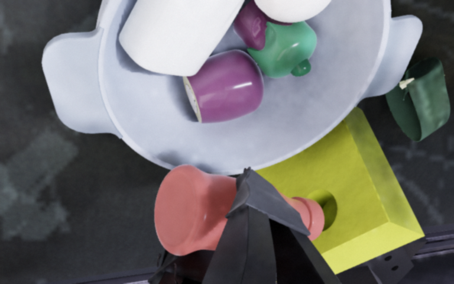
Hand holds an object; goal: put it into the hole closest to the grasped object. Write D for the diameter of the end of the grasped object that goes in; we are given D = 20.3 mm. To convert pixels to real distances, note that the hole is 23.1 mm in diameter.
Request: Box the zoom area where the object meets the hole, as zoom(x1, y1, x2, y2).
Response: zoom(170, 14, 440, 284)
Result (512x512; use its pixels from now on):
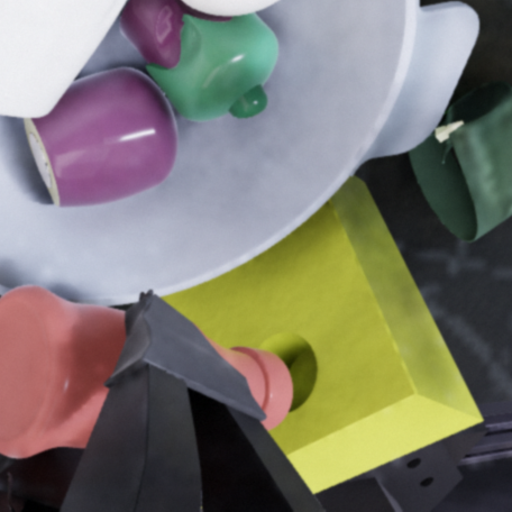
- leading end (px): [261, 390]

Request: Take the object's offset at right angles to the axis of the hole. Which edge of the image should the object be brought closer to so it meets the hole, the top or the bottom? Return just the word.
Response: top

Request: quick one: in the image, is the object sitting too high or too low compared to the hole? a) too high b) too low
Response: b

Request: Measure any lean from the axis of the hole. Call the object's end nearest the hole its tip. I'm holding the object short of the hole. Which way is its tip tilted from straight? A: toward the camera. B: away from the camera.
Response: B

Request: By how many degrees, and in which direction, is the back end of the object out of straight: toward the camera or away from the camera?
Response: 1.8°, toward the camera
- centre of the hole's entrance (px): [281, 372]
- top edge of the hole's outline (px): [293, 333]
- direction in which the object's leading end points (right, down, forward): [0.76, 0.18, 0.62]

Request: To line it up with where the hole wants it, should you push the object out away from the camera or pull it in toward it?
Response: Push out

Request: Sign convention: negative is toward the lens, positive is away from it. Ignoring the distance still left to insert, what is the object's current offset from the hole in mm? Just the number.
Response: -11.3
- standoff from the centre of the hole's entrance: 20.1 mm
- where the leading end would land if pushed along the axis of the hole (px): [307, 405]
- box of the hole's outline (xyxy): [248, 332, 317, 414]
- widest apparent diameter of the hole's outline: 82 px
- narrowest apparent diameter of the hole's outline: 67 px
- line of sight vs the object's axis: 37.9°

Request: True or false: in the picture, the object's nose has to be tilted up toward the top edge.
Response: False

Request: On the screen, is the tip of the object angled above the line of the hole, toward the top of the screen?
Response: Yes
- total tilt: 8.1°
